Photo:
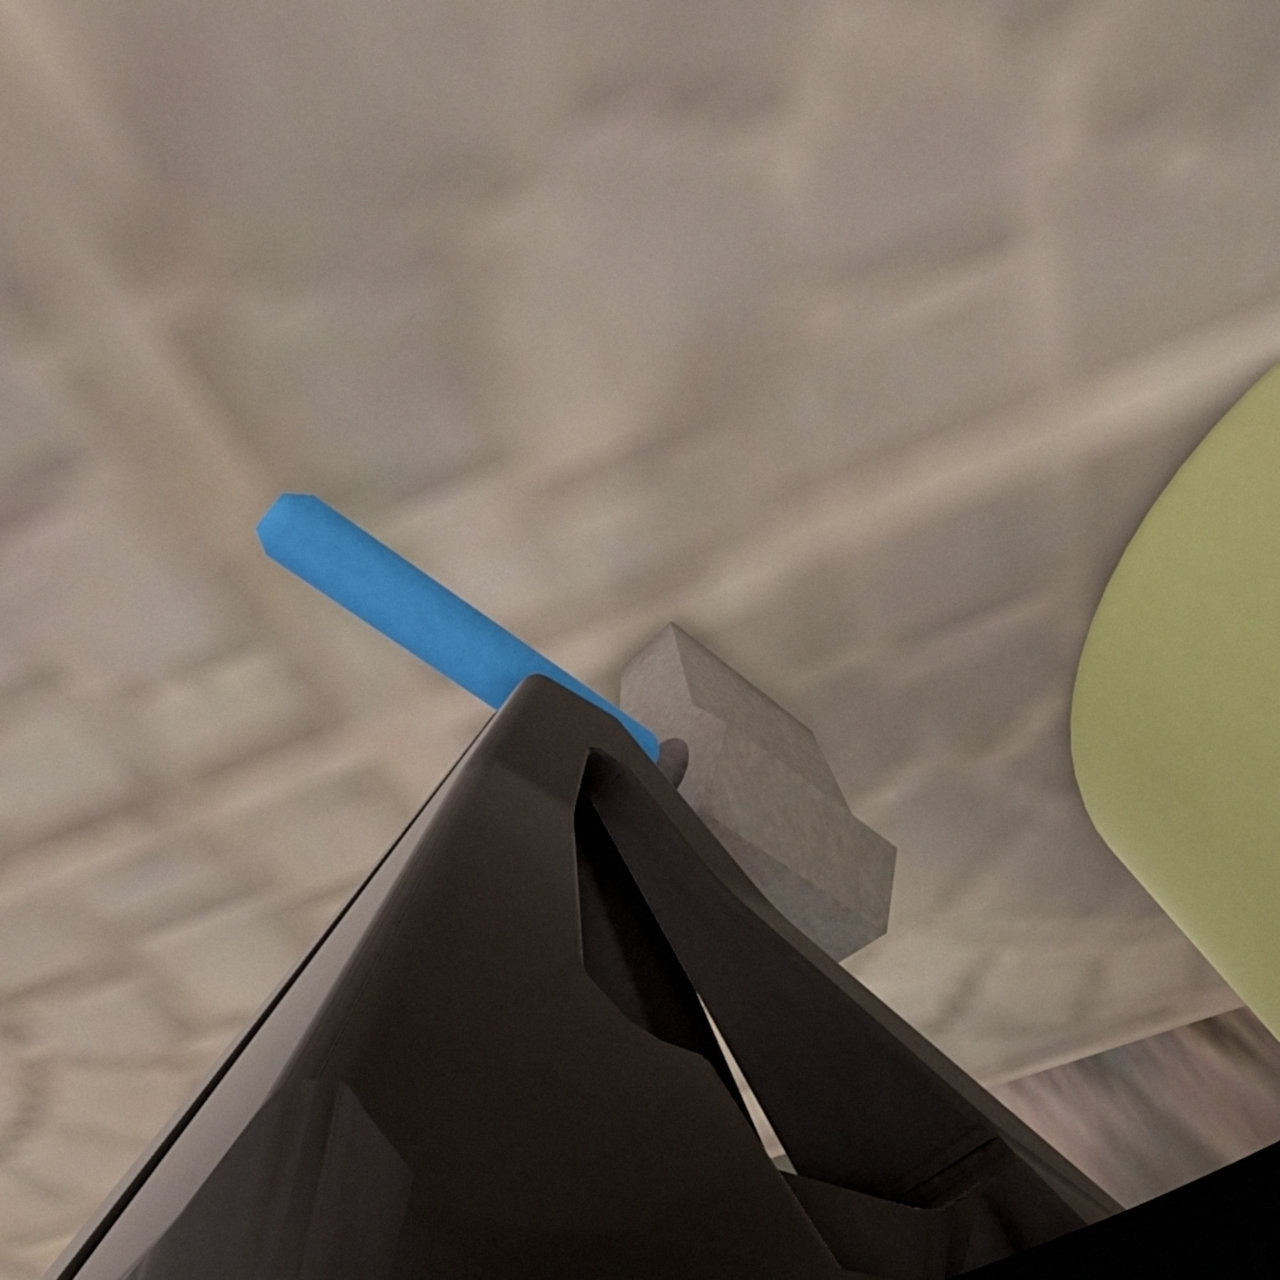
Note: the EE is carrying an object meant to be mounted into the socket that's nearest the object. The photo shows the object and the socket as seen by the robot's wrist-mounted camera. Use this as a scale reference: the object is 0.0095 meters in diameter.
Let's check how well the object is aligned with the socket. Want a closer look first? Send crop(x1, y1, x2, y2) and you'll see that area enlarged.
crop(380, 580, 820, 1020)
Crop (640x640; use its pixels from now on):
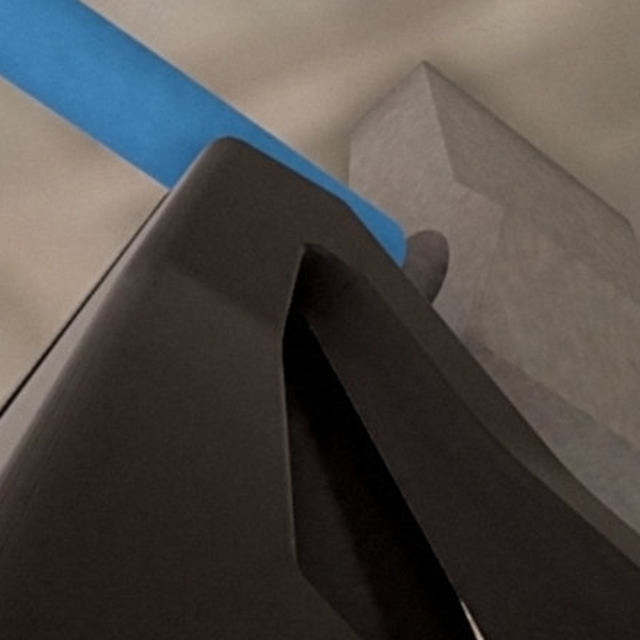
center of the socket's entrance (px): (404, 285)
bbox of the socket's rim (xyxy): [361, 229, 449, 343]
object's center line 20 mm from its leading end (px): (212, 156)
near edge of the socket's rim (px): (432, 304)
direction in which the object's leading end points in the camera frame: [0.73, 0.56, 0.39]
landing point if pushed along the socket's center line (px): (439, 310)
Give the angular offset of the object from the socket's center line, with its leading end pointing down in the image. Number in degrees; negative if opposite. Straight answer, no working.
1
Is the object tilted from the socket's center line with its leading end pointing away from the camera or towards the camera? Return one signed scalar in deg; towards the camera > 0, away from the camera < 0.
0
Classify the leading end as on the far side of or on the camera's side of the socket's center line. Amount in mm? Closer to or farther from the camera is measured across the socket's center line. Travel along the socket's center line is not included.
camera's side, 8.4 mm
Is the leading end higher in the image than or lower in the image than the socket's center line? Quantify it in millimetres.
lower, 0.2 mm
